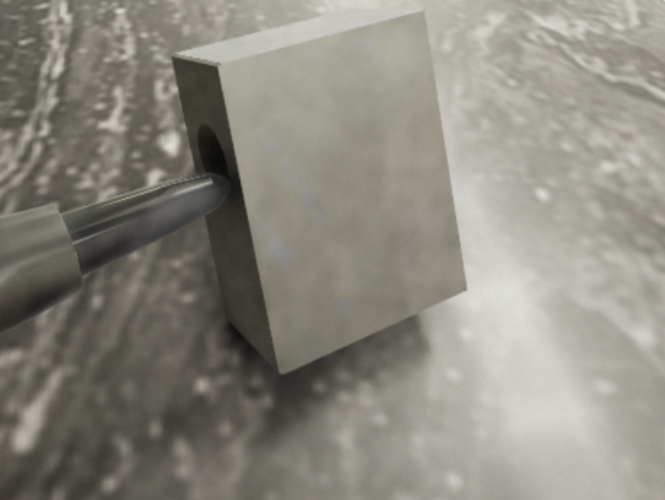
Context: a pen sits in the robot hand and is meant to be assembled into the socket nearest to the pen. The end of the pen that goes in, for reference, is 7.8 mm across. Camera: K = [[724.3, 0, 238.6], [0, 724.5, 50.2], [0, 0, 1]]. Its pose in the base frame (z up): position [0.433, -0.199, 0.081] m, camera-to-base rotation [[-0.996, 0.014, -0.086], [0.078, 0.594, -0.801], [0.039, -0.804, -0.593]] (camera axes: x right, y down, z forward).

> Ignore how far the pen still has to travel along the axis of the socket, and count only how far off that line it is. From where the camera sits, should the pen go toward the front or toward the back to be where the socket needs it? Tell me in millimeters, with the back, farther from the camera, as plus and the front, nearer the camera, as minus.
+3.1 mm

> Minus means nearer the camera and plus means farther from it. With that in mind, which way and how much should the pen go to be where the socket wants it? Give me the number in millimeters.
+3.1 mm

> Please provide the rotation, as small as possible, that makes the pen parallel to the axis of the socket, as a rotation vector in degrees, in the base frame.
[0, 1, -4]

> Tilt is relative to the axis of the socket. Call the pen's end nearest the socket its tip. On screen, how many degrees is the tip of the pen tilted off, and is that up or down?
2.8°, up

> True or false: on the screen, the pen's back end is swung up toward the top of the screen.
False

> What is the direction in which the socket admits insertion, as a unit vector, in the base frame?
[-0.93, -0.37, 0.00]

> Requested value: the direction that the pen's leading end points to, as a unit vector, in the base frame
[-0.90, -0.44, -0.01]

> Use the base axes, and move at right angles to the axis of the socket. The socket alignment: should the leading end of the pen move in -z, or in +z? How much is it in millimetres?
+z, 0.1 mm

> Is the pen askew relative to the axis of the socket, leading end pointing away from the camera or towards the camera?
away

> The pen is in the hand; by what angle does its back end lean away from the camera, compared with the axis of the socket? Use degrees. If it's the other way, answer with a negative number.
-3.3

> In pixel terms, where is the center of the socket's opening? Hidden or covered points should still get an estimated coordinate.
(213, 160)

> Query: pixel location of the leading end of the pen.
(226, 183)

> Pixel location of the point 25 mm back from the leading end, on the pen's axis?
(50, 253)

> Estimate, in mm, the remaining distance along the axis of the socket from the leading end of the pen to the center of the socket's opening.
0.1 mm

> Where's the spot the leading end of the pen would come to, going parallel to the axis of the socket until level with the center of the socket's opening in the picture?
(227, 183)

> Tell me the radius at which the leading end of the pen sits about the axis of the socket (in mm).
4.8 mm
